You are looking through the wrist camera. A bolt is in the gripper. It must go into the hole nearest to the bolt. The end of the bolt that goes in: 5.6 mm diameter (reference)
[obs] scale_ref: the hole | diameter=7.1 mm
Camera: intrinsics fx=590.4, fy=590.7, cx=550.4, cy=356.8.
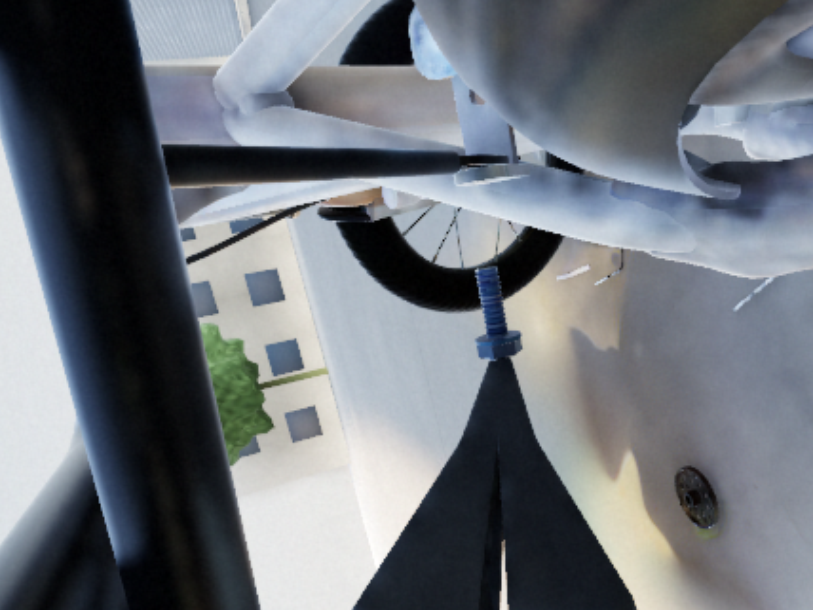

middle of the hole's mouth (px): [481, 181]
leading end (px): [486, 268]
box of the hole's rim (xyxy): [466, 179, 496, 183]
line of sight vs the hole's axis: 87°
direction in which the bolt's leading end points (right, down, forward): [-0.15, -0.96, -0.24]
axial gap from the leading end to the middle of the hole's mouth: 20.3 mm
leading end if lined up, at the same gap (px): [495, 267]
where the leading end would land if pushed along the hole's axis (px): [471, 183]
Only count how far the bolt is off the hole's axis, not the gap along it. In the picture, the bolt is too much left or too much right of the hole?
Too much left
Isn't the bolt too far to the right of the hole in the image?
No
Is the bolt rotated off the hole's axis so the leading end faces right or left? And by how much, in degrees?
0°
